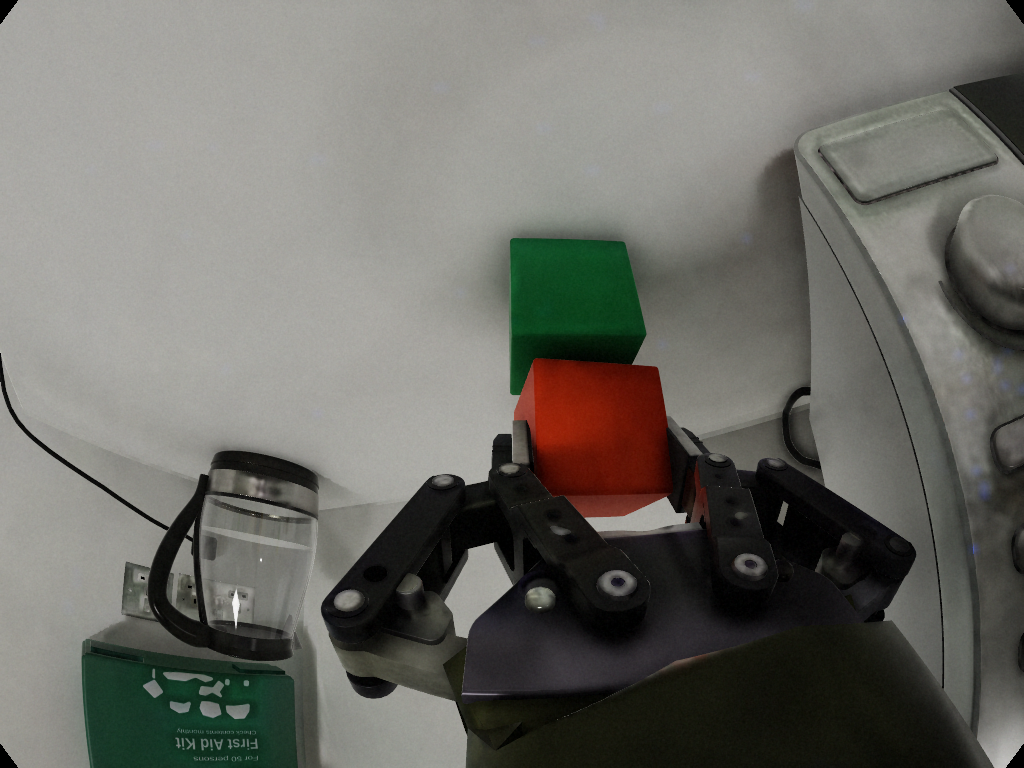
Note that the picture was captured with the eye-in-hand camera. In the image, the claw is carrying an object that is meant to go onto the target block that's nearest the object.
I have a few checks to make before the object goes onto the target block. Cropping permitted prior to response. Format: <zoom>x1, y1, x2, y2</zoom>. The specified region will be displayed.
<zoom>420, 280, 700, 560</zoom>
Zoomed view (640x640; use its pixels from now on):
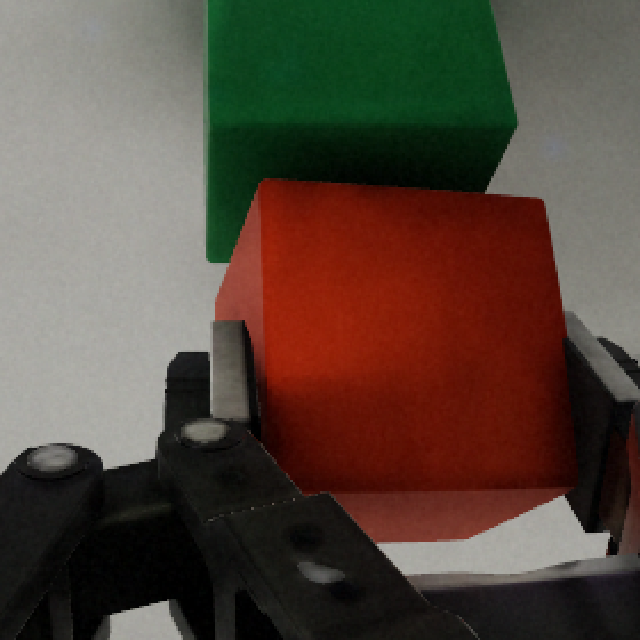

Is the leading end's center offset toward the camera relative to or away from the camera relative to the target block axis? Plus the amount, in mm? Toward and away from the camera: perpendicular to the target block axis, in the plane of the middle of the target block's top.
away, 10.3 mm

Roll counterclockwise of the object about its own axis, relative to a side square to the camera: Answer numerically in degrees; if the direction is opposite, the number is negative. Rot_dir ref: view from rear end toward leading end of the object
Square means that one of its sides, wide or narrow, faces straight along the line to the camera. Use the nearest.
-18.6

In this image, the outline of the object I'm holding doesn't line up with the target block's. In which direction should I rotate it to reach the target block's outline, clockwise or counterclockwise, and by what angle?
Counterclockwise, 7.2°.

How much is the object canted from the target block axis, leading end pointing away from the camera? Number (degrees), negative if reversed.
-1.0

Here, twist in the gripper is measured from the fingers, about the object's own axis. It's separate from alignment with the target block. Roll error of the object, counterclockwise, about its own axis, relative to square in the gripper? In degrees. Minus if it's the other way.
-9.3

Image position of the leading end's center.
(367, 251)

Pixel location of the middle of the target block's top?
(348, 203)

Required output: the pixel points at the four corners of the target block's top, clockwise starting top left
(208, 122), (522, 125), (451, 264), (204, 266)

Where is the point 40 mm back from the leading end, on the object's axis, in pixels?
(384, 465)

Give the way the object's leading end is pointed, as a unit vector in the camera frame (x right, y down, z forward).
[-0.01, -0.89, 0.45]

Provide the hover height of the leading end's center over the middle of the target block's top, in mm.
4.6 mm

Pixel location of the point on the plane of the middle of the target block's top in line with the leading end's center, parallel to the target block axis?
(365, 228)

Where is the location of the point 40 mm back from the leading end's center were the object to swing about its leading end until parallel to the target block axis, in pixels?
(385, 464)
